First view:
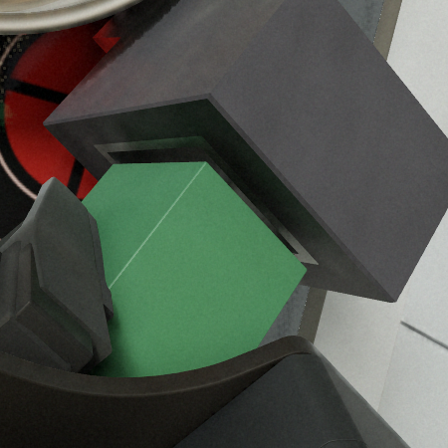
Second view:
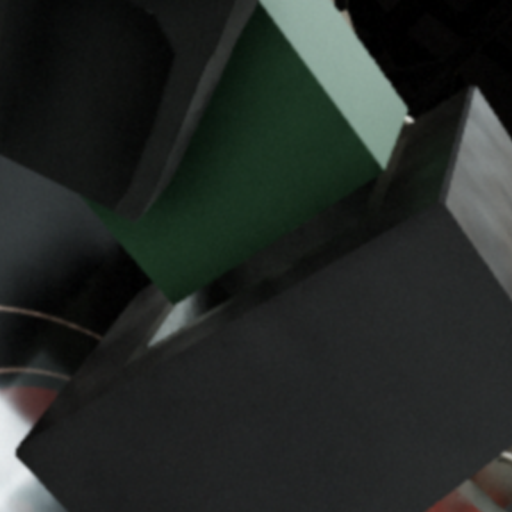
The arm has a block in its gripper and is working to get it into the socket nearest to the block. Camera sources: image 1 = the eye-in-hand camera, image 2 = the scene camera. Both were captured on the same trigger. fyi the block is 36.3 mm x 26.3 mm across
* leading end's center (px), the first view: (201, 211)
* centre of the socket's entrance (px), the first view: (194, 198)
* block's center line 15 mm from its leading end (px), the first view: (151, 277)
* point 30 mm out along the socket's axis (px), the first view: (96, 329)
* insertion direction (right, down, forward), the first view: [0.59, -0.68, 0.43]
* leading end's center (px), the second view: (295, 205)
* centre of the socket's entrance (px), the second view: (272, 246)
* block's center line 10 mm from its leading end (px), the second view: (252, 149)
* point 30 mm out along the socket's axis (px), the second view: (140, 75)
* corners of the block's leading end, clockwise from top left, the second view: (225, 231), (409, 109), (385, 171), (173, 307)
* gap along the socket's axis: 3 mm
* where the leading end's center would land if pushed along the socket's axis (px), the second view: (308, 222)
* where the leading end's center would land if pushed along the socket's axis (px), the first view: (211, 197)
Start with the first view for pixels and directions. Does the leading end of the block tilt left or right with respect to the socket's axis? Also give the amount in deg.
0°
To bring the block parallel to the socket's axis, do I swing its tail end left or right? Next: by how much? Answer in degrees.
0°
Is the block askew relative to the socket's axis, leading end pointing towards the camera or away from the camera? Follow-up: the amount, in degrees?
towards, 1°
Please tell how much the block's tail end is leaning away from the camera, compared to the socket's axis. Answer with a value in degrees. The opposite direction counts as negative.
1
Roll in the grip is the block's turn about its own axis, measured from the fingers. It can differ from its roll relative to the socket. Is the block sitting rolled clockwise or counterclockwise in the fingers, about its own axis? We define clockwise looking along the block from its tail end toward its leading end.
counterclockwise
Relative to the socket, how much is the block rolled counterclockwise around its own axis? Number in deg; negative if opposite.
1
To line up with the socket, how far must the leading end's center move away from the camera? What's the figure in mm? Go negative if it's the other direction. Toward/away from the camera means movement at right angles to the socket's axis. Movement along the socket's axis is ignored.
6
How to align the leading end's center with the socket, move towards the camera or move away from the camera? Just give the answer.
away
